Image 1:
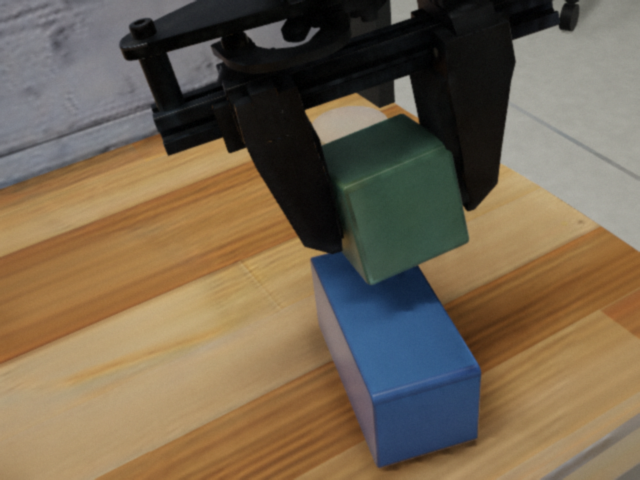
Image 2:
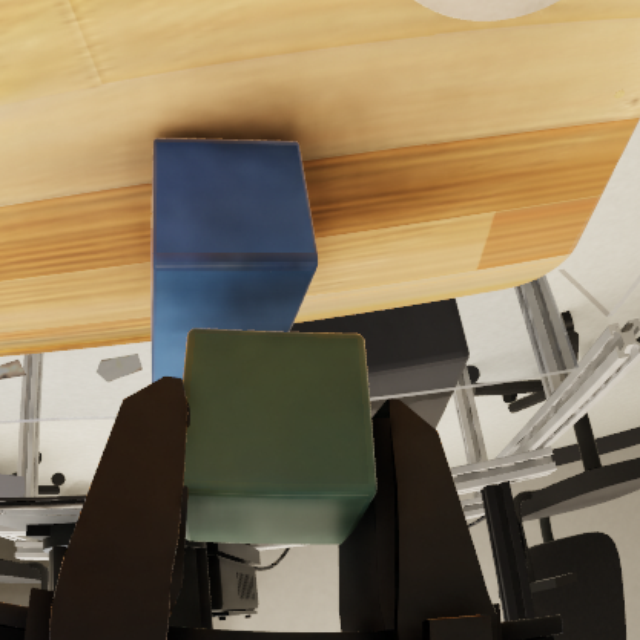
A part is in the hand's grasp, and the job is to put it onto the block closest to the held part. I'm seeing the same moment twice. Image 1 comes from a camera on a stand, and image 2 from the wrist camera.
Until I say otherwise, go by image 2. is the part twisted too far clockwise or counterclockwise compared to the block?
counterclockwise

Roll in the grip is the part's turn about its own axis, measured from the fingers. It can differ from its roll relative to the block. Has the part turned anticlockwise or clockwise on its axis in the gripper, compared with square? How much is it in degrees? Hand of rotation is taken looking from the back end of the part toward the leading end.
Anticlockwise, 7.2 degrees

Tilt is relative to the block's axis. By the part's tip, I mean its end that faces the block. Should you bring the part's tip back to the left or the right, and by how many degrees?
The left, 6.0°

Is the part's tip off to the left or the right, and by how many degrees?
The right, 6.0°

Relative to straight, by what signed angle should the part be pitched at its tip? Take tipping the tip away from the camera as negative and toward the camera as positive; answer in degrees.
+9.3°

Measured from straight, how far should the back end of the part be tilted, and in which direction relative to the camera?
9.3°, away from the camera

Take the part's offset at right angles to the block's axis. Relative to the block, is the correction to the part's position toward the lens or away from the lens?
Away from the lens
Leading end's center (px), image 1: (398, 242)
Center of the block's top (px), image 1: (387, 306)
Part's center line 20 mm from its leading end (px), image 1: (383, 181)
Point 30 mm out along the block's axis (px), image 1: (381, 218)
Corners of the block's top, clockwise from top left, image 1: (308, 255), (399, 232), (482, 368), (371, 399)
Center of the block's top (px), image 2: (221, 339)
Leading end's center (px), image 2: (272, 371)
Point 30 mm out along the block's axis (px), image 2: (231, 479)
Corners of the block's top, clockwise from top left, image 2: (151, 265), (321, 264), (267, 387), (151, 389)
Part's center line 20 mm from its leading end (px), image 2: (271, 469)
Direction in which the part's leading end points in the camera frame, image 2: [0.02, -0.71, 0.70]
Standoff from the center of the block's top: 11.9 mm
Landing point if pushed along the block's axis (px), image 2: (265, 314)
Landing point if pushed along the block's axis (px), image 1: (400, 275)
